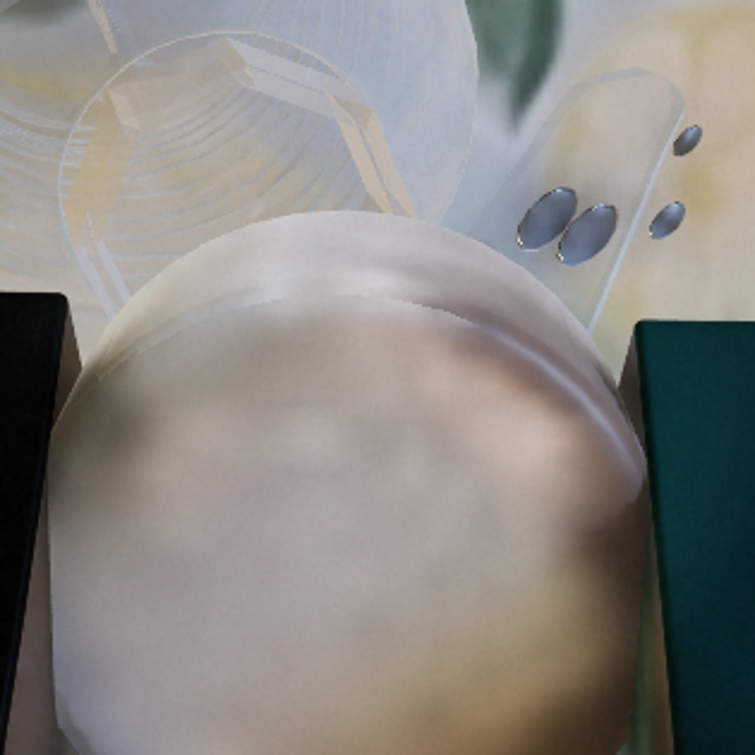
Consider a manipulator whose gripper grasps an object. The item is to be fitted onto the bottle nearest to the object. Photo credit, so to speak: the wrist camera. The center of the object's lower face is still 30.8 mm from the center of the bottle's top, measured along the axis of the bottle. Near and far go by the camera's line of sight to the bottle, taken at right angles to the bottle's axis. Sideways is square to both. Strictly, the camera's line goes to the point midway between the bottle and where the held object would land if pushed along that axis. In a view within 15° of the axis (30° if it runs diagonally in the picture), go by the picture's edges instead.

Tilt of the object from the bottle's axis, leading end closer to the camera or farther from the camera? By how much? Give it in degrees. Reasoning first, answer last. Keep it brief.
Leading end at [348, 478]
10 mm back along its center line: [345, 568]
If it were straight, that would be at [395, 572]
The difference has a component of 23.5 px closer to the camera
At about 19.67 px/mm, that's 23.5 / 19.67 = 1.2 mm
Its tail end leans asin(1.2 / 10) = 7° that way, so its leading end points farther from the camera
So: farther, 7°
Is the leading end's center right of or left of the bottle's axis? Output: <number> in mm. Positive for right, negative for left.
-1.5
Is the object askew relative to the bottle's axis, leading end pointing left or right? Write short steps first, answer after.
Leading end at [348, 478]
10 mm back along its center line: [345, 568]
If it were straight, that would be at [395, 572]
The difference has a component of 42.9 px left
At about 22.64 px/mm, that's 42.9 / 22.64 = 1.9 mm
Its tail end leans asin(1.9 / 10) = 11° that way, so its leading end points right
So: right
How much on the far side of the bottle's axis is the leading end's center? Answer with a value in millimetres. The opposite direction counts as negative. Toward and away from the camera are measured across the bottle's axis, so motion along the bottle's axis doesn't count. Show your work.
Leading end at [348, 478], bottle at [252, 239]
Gap along the axis ≈ 30.8 mm
Pushed straight on, it lands at [250, 285]
Its miss has a component of 40.2 px farther from the camera
Scale that way ≈ 14.2 px/mm
Offset = 40.2 / 14.2 = 2.8 mm
So: 2.8
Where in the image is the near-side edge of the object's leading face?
[222, 227]
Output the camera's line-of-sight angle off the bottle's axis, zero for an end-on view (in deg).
19°
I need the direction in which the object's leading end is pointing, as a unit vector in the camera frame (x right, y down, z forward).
[0.02, -0.30, 0.95]
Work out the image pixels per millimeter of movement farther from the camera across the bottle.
14.3
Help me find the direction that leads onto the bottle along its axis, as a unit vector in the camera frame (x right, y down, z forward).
[-0.20, -0.31, 0.93]
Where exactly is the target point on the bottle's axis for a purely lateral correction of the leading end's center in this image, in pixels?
[351, 418]
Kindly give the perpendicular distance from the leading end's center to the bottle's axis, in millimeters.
3.2 mm
